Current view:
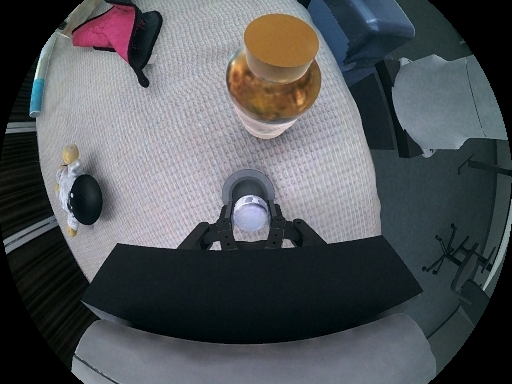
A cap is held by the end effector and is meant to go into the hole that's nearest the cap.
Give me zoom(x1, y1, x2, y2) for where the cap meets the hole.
zoom(200, 160, 300, 260)
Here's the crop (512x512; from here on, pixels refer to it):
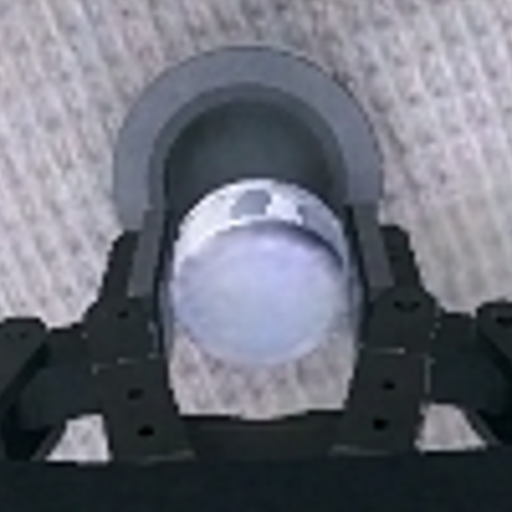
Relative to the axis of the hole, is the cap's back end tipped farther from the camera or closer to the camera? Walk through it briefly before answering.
If it were straight, the cap would be seen about 18° from end-on
It's seen about 31° from end-on
Its back end leans 31 - 18 = 13° farther from the camera, so its leading end points closer to the camera
Answer: Farther
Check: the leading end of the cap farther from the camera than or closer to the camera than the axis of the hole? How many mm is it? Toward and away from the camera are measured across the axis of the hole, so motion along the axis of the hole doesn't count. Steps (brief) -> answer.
Leading end at (261,257), hole at (246,183)
Gap along the axis ≈ 19.9 mm
Pushed straight in, it lands at (262,232)
Its miss has a component of 48.1 px farther from the camera
Scale that way ≈ 3.83 px/mm
Offset = 48.1 / 3.83 = 12.6 mm
Answer: 12.6 mm farther
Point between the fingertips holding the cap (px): (260,252)
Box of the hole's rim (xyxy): [163, 100, 329, 262]
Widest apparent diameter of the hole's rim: 167 px
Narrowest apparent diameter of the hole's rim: 161 px
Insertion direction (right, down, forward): [-0.02, -0.21, 0.98]
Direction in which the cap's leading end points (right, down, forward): [-0.01, -0.43, 0.90]
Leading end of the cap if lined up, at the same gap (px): (244,203)
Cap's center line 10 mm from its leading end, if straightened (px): (261,271)
